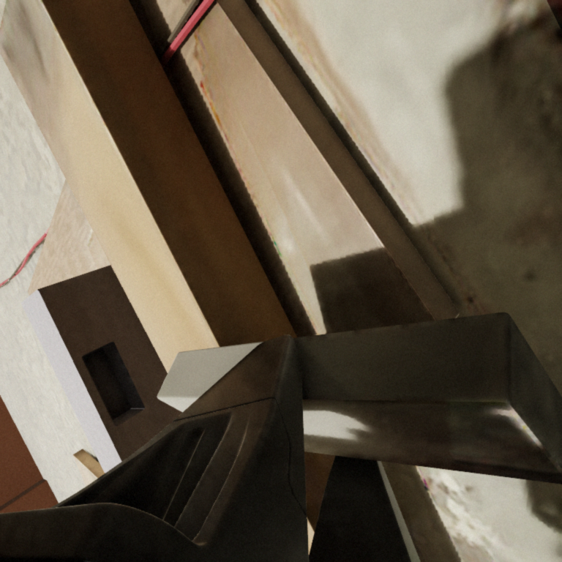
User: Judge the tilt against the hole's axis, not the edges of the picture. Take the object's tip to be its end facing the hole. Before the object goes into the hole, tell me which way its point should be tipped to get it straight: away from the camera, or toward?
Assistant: Away

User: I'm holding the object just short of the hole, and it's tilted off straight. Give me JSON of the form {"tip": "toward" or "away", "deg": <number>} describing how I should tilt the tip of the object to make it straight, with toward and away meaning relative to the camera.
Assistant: {"tip": "away", "deg": 4}

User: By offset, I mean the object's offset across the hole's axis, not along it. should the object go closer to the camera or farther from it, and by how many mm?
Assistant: farther from the camera, 0.9 mm

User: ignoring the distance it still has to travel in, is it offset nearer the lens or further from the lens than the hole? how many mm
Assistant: nearer the lens, 0.9 mm

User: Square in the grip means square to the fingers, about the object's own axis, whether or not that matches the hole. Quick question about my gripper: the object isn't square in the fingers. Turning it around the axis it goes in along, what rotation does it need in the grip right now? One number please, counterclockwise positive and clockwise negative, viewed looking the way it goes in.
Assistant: -14°

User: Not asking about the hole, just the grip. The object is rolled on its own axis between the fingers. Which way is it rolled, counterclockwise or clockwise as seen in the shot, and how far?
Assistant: Counterclockwise, 14°

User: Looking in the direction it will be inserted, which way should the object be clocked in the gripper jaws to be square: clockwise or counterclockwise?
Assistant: Clockwise

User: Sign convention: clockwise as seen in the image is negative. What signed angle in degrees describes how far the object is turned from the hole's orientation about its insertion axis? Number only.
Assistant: 34

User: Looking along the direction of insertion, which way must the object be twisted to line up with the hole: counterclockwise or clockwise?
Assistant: clockwise

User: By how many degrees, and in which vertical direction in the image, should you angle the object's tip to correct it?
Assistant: 2° down

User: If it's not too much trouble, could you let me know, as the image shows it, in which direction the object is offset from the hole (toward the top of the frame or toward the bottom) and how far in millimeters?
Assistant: Toward the bottom of the frame, 9.6 mm

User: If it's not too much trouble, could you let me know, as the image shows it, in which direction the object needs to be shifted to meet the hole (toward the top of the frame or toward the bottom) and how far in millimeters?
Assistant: Toward the top of the frame, 9.6 mm
